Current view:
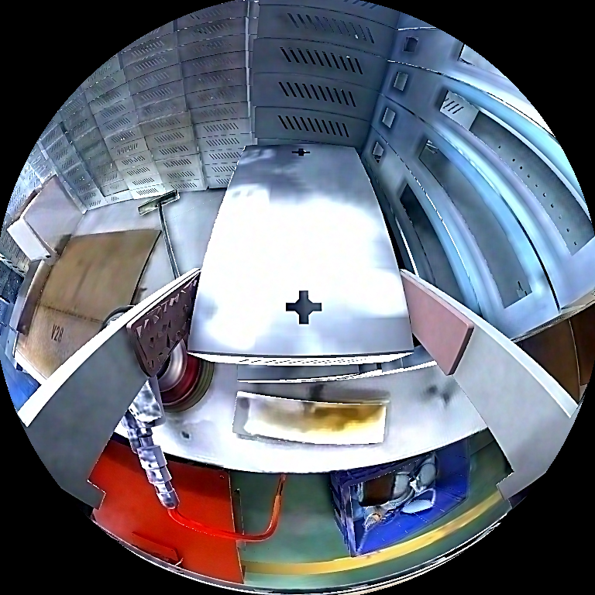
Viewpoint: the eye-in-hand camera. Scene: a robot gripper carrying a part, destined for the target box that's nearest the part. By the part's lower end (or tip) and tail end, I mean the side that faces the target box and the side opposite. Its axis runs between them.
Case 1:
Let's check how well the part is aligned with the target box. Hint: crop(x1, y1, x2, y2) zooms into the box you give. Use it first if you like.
crop(110, 130, 480, 500)
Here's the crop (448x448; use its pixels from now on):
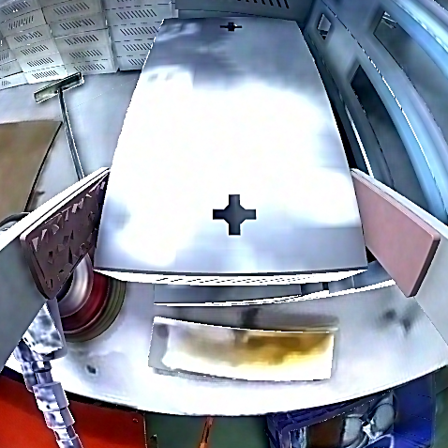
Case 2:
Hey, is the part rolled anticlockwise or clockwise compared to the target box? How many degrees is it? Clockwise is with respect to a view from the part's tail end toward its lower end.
Clockwise, 4°
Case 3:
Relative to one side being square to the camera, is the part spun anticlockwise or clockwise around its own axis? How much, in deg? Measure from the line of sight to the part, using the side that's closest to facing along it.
Anticlockwise, 1°
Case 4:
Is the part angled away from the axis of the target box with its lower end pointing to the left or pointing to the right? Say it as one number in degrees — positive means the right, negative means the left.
5
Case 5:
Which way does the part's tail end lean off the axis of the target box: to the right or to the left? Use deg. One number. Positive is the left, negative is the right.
5
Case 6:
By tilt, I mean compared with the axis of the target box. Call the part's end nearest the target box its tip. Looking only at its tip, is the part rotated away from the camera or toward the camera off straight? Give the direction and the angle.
Away from the camera, 2°
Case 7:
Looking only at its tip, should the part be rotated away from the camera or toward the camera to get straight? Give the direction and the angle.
Toward the camera, 2°
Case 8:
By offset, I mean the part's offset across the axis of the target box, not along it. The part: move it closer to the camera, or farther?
Closer
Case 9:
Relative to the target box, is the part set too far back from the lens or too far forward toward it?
Too far back from the lens, 4.6 mm.
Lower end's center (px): [229, 125]
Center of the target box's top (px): [222, 181]
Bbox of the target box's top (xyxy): [152, 101, 302, 304]
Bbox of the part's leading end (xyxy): [122, 49, 337, 280]
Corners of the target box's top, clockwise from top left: [165, 101], [268, 103], [302, 295], [152, 304]
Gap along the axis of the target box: 52.9 mm
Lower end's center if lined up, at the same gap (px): [230, 131]
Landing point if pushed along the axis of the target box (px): [222, 175]
